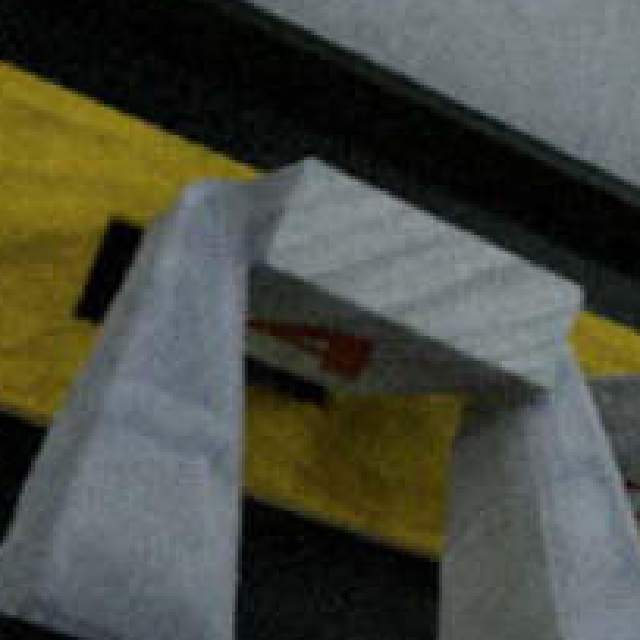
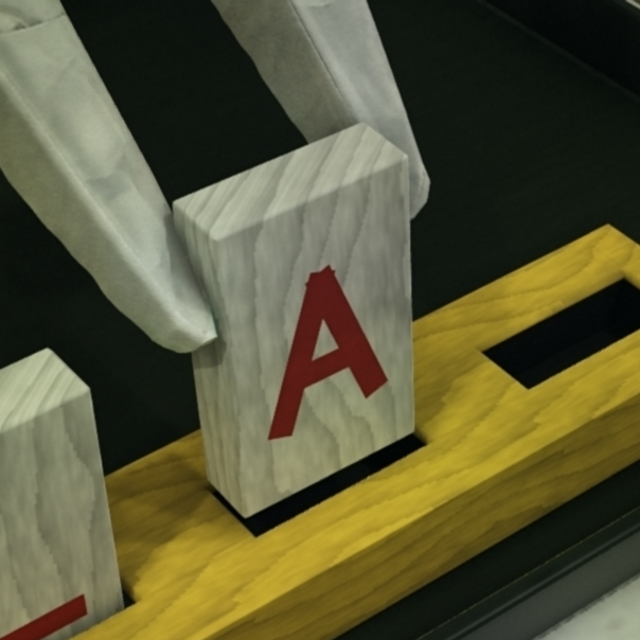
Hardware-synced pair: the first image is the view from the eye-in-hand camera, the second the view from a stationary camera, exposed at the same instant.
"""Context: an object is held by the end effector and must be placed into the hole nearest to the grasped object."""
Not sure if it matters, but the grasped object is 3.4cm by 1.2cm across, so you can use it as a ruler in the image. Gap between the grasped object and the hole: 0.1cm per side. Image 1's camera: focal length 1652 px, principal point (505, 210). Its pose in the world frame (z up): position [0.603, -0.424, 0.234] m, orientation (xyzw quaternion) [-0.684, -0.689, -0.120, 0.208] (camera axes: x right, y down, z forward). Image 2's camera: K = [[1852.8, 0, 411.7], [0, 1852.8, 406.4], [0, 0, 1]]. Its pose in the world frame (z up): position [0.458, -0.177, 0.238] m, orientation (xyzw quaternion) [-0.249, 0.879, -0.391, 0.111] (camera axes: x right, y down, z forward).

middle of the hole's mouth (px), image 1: (221, 314)
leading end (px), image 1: (252, 307)
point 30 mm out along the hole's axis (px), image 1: (298, 297)
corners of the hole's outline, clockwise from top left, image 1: (111, 212), (359, 311), (326, 411), (71, 316)
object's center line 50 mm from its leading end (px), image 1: (409, 281)
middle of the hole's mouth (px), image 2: (320, 464)
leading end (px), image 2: (312, 456)
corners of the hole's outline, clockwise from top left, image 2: (205, 487), (380, 396), (431, 441), (255, 536)
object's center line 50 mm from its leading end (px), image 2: (294, 210)
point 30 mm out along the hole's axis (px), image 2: (313, 325)
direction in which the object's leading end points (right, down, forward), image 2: [0.02, 0.74, 0.67]
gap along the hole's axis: 4 mm
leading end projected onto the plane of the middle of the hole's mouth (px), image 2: (313, 475)
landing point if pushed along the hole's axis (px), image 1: (242, 309)

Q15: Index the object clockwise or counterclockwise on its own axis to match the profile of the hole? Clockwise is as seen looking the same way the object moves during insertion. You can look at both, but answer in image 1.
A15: counterclockwise

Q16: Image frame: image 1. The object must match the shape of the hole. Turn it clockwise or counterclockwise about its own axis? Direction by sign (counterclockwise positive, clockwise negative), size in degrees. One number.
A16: 1.9

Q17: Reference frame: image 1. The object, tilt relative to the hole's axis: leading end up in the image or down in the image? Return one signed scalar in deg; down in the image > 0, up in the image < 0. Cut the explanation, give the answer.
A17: -0.9

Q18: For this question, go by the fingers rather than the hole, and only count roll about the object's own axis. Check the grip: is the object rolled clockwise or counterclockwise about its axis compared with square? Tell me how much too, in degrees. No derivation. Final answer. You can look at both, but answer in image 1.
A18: clockwise, 0.4°

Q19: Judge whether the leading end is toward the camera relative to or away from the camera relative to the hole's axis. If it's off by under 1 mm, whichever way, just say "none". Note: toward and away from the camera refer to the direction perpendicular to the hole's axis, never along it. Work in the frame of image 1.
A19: away

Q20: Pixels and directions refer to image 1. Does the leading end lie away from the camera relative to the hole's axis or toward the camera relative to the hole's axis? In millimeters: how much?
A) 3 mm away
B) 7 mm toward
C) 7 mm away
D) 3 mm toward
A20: A

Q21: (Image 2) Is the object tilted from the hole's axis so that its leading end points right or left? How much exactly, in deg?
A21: right, 1.0°

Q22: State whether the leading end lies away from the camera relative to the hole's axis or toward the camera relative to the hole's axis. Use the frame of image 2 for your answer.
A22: toward
